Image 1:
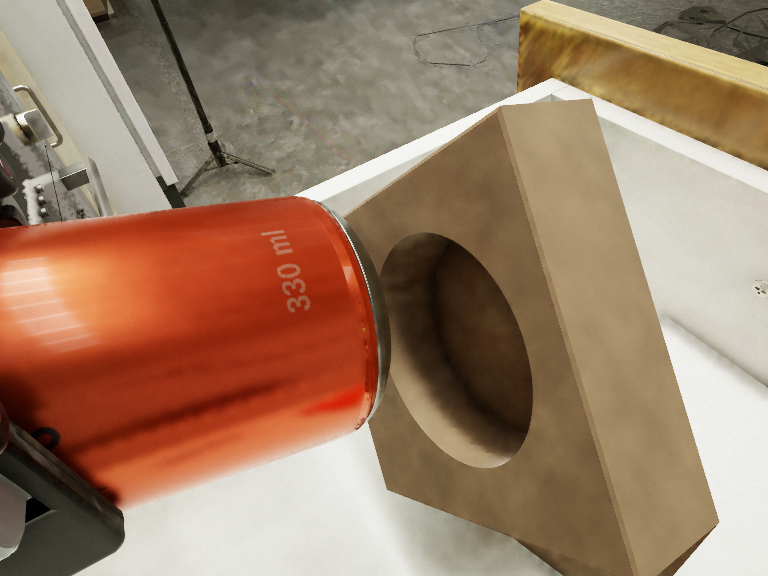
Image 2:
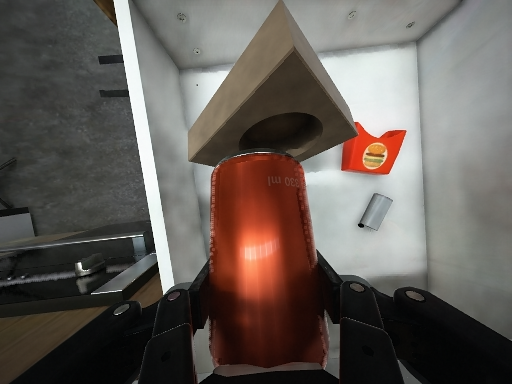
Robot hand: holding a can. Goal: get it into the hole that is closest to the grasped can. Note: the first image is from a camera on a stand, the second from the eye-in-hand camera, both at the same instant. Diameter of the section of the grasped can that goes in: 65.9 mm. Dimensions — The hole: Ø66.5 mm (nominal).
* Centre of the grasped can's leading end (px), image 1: [346, 309]
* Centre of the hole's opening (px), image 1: [440, 350]
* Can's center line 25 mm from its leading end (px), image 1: [258, 329]
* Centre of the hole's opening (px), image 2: [279, 143]
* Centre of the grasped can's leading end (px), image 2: [256, 165]
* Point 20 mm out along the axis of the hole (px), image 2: [283, 166]
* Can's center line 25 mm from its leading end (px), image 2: [258, 198]
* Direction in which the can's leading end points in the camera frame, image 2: [-0.07, -0.97, 0.25]
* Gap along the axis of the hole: 18.7 mm
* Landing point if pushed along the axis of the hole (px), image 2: [253, 144]
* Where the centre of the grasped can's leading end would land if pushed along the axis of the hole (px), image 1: [401, 293]
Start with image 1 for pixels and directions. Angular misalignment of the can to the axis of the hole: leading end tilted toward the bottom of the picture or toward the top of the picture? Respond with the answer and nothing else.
Down
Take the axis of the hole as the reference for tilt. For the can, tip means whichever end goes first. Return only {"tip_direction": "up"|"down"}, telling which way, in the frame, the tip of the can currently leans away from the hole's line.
{"tip_direction": "down"}
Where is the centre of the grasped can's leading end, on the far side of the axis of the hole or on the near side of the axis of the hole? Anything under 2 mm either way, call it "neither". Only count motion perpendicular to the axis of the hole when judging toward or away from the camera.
Far side
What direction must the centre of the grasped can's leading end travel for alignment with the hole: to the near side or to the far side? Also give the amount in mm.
10.7 mm to the near side
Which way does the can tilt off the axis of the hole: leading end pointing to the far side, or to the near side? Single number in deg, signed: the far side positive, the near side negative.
-2
